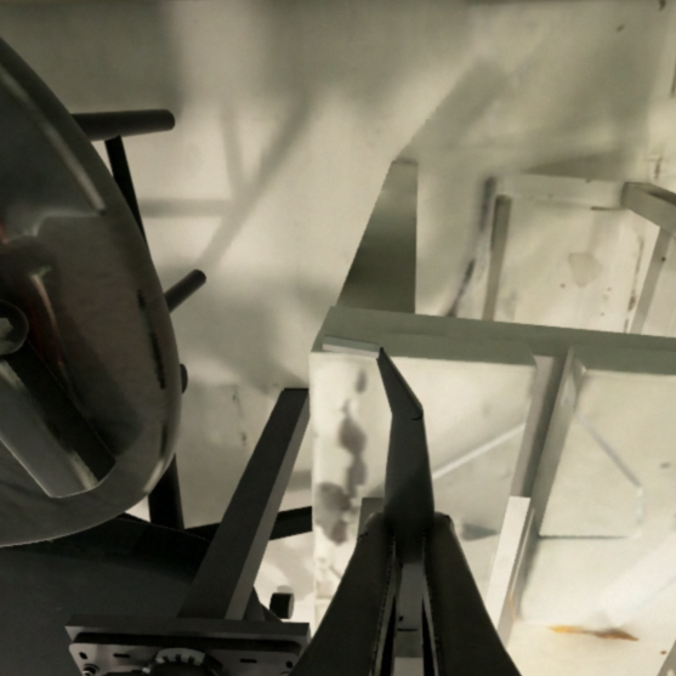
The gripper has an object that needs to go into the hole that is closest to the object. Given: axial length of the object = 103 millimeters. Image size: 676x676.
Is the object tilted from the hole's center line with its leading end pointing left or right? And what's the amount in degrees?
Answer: Right, 1°
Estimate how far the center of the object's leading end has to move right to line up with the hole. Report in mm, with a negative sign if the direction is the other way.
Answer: -2.4
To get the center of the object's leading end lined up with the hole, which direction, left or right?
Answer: Left
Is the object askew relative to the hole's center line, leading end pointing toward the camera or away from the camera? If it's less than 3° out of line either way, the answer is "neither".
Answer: Away
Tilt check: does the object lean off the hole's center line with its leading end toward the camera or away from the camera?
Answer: Away
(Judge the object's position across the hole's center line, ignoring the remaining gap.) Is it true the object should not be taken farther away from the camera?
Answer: No
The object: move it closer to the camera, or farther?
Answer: Farther
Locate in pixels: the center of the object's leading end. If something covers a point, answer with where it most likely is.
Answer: [410, 625]
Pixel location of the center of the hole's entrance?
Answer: [401, 625]
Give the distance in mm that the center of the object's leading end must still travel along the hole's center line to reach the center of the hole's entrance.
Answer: 2.8 mm
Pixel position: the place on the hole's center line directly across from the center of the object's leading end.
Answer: [401, 618]
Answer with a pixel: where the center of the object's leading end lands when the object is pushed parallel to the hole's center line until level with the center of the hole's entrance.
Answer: [410, 631]
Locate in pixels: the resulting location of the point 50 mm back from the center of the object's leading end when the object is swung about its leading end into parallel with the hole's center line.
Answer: [409, 480]
